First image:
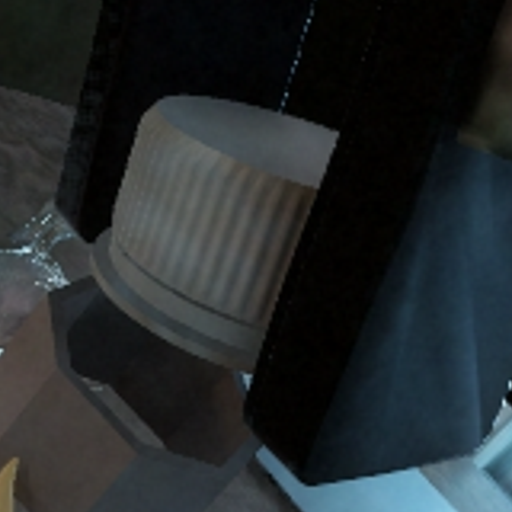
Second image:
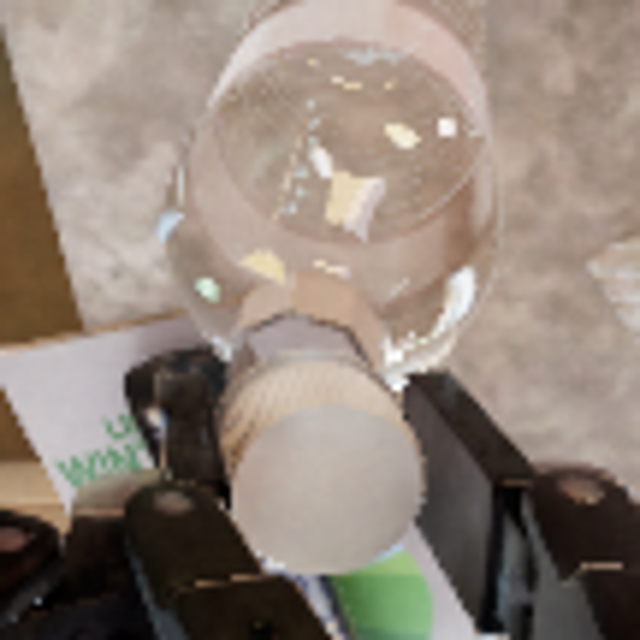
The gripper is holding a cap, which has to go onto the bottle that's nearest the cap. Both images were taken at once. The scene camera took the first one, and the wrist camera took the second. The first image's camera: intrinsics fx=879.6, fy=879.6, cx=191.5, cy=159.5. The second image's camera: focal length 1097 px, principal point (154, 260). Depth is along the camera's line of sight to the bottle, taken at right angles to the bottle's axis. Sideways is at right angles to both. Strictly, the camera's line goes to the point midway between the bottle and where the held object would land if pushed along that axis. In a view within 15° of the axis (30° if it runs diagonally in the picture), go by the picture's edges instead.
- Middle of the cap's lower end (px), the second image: (307, 440)
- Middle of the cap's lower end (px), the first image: (247, 299)
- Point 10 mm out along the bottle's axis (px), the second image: (291, 415)
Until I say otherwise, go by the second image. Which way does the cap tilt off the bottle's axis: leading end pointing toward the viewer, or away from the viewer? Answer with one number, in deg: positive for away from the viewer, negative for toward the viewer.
+15
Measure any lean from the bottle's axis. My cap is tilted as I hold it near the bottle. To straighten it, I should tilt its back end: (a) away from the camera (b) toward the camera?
a
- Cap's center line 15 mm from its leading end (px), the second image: (326, 490)
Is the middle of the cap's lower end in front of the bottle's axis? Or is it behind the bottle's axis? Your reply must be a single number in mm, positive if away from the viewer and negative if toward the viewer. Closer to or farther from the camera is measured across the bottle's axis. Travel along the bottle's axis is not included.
+5.8
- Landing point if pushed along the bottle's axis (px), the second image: (312, 407)
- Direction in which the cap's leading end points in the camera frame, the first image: [-0.29, 0.92, 0.25]
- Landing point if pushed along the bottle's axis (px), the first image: (196, 358)
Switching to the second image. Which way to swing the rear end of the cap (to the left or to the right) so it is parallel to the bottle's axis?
Left
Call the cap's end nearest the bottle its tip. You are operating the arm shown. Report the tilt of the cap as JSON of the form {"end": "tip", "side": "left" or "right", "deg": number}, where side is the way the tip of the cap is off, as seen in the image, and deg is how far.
{"end": "tip", "side": "left", "deg": 14}
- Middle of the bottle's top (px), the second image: (299, 375)
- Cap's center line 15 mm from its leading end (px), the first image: (297, 152)
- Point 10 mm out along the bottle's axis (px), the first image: (224, 291)
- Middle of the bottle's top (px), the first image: (159, 367)
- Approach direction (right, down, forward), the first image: [-0.58, 0.75, 0.32]
